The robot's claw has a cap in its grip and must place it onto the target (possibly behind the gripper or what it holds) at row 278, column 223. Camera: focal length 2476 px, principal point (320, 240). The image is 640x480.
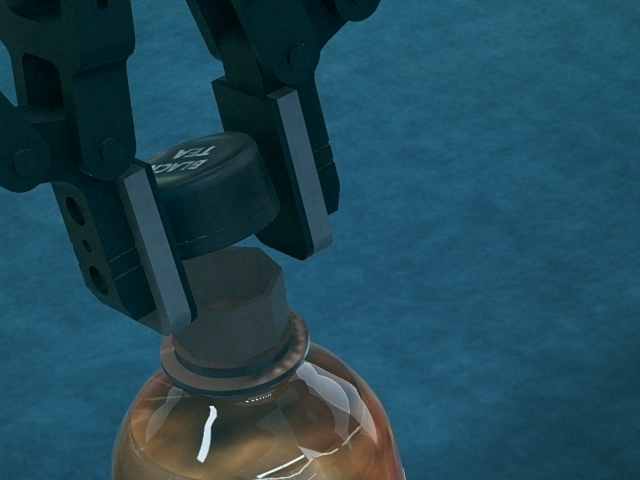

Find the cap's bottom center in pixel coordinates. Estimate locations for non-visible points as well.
(212, 230)

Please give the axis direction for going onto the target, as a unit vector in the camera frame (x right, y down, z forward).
[0.11, 0.81, 0.57]

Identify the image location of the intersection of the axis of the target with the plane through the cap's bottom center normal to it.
(215, 229)

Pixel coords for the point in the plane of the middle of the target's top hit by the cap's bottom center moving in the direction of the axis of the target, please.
(220, 279)

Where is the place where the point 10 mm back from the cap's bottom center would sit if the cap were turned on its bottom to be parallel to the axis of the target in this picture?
(205, 190)

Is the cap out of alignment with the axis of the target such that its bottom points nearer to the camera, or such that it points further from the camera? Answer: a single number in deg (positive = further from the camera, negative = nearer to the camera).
-17

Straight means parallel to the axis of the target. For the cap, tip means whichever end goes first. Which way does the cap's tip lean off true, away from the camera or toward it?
Toward

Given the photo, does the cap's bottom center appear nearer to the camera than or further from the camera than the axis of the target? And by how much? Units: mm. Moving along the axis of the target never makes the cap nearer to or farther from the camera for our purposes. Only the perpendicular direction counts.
0.2 mm nearer

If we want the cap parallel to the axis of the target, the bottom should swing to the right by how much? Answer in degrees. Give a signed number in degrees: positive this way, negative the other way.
-11

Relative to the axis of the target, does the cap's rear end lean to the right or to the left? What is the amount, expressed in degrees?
11° left
